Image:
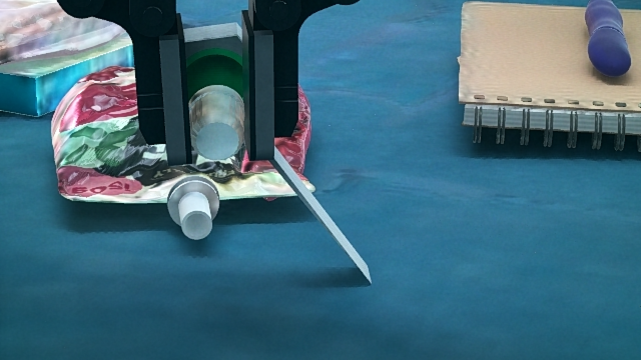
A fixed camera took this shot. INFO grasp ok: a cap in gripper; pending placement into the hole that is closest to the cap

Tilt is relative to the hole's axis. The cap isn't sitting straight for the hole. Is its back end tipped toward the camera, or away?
Away

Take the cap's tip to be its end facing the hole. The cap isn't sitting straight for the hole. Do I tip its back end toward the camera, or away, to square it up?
Toward

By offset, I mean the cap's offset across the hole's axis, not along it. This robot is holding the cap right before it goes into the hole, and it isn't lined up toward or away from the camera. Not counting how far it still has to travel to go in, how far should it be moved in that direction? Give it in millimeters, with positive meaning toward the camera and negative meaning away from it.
+4.2 mm

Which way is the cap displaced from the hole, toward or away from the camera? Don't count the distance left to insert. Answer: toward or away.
away
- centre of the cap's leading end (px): [215, 109]

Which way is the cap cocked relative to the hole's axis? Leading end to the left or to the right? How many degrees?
0.7° left

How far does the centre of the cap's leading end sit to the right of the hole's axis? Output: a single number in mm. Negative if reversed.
0.3
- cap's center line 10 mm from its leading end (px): [216, 127]
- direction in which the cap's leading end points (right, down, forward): [-0.07, -0.52, 0.85]
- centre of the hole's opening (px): [214, 88]
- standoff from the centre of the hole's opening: 7.1 mm
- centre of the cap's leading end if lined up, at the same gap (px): [214, 95]
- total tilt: 12.9°
